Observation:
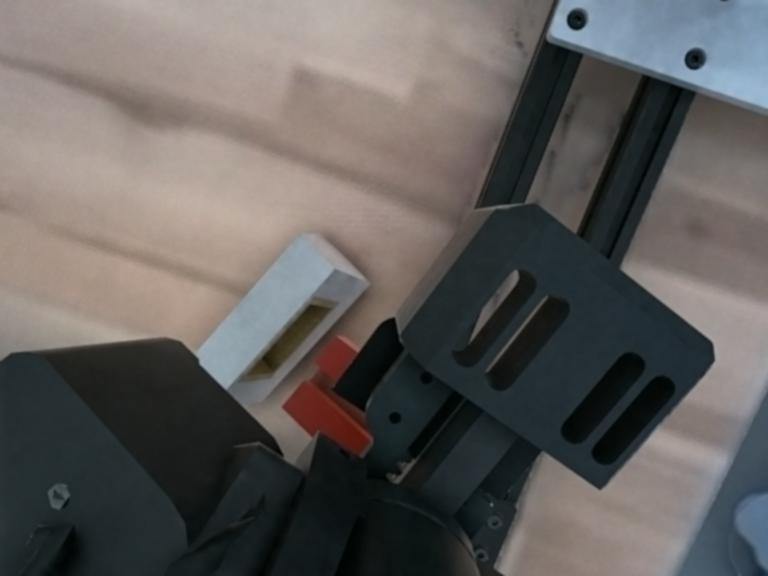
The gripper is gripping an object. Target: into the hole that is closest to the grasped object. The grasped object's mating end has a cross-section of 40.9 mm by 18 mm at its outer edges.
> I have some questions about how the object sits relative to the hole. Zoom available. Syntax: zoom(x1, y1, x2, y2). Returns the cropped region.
zoom(210, 280, 390, 460)
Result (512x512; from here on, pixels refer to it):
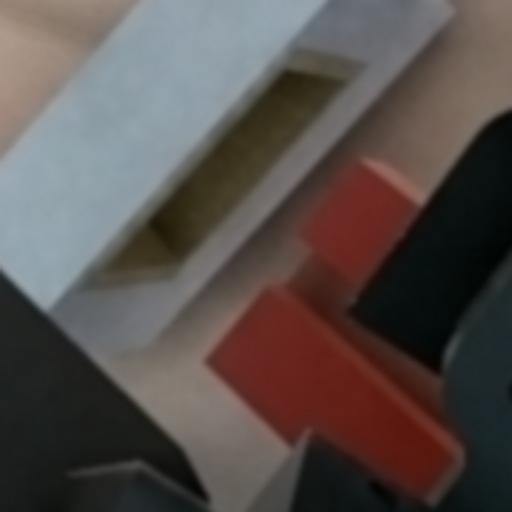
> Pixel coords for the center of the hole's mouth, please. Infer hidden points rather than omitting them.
[229, 173]
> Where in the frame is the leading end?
[295, 255]
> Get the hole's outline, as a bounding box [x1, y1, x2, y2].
[100, 68, 348, 273]
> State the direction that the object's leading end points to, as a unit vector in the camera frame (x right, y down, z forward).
[-0.77, -0.60, 0.23]
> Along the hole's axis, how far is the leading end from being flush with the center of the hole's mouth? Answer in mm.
18 mm
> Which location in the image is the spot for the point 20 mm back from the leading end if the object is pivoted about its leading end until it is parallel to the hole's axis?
[373, 347]
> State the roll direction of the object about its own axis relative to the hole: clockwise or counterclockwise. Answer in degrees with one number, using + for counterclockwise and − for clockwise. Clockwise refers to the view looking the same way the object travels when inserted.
-8
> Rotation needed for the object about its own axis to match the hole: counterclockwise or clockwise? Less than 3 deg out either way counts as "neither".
counterclockwise
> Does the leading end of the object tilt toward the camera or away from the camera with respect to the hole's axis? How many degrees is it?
toward, 3 deg
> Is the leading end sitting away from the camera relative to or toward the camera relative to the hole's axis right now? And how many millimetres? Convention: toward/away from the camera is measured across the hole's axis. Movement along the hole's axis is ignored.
0 mm
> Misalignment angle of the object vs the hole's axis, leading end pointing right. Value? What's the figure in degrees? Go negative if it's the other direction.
-8
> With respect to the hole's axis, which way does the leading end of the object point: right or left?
left
